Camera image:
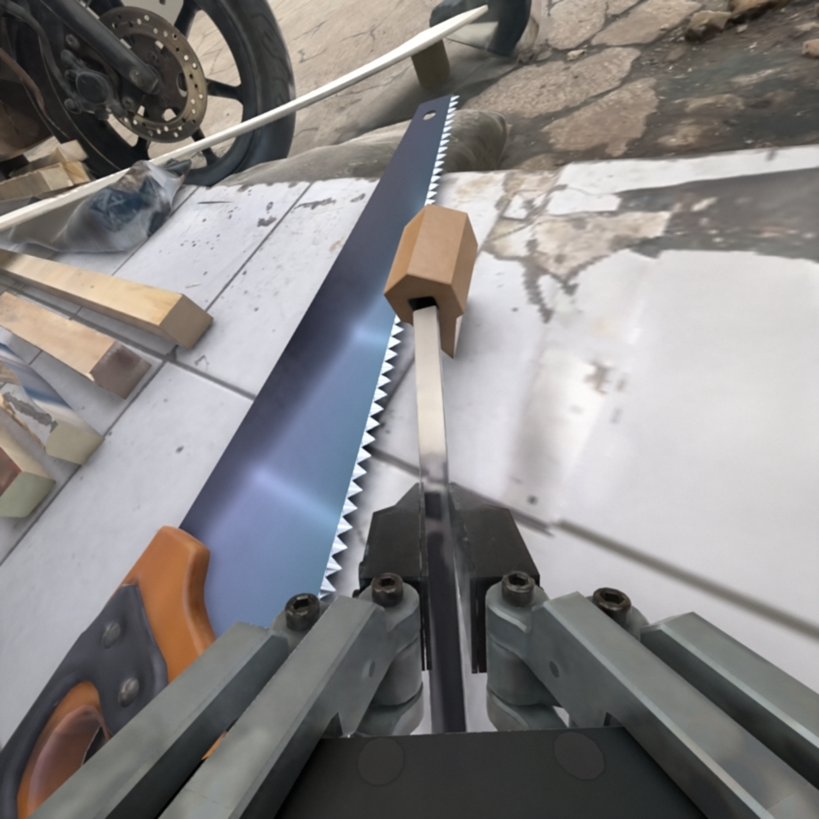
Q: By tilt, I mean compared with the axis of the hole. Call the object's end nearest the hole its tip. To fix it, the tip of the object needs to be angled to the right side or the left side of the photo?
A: It needs to be angled to the right side.

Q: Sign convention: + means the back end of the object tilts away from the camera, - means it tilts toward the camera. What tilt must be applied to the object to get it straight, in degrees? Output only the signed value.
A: +3

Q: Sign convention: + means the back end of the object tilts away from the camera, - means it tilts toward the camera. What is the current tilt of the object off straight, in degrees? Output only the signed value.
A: -3

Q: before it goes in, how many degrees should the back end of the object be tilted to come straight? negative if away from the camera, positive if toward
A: -3°

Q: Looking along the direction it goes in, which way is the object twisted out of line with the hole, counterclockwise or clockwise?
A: It's twisted 11° clockwise out of line.

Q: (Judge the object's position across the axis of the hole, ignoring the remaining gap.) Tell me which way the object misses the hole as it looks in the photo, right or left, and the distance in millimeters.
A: Right, 2 millimeters

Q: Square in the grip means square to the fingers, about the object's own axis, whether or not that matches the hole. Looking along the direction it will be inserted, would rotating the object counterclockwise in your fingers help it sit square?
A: No
